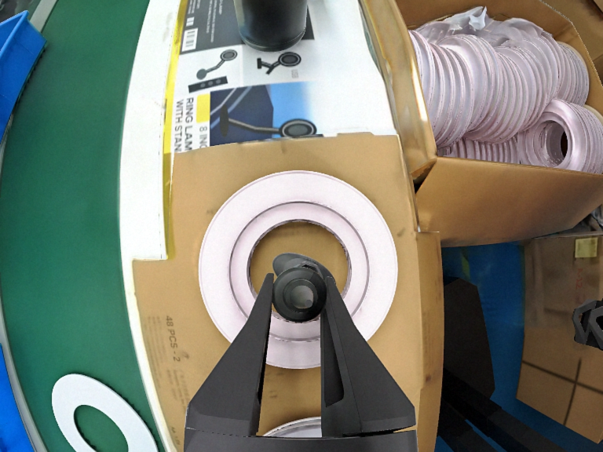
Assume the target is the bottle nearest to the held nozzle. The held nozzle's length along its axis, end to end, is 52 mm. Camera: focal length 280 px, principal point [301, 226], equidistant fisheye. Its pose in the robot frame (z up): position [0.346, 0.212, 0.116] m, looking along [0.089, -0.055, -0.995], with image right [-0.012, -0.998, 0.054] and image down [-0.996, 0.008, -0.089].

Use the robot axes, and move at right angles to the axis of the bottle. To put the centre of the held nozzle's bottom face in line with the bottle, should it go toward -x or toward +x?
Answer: +x

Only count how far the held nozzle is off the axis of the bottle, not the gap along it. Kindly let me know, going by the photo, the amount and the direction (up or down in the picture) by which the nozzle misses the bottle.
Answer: Down, 4 mm

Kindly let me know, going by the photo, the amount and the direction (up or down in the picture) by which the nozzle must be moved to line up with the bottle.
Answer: Up, 4 mm

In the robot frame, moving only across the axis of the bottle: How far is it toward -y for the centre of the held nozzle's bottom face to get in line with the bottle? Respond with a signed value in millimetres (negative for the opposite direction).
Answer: 8

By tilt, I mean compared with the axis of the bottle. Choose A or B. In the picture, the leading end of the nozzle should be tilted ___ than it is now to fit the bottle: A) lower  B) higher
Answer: B

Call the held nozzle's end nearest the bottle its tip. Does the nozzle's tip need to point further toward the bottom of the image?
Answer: No

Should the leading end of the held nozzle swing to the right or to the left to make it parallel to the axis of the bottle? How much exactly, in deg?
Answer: 2 degrees right

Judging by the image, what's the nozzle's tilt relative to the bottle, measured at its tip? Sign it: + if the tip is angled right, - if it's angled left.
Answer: -2°

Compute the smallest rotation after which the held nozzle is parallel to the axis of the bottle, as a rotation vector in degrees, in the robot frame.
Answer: [-2, -5, 0]

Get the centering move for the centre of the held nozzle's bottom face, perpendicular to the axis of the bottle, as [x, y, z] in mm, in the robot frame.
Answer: [3.7, -7.5, 0.0]
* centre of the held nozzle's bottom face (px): [297, 292]
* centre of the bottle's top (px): [306, 278]
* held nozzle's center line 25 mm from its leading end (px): [301, 296]
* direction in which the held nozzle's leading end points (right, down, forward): [-0.08, 0.17, 0.98]

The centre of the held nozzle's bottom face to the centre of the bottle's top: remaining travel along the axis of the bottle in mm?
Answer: Unclear from nearly end-on: probably 21 to 41 mm. A side view would help.
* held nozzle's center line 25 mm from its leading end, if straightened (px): [299, 301]
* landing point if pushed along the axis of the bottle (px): [295, 284]
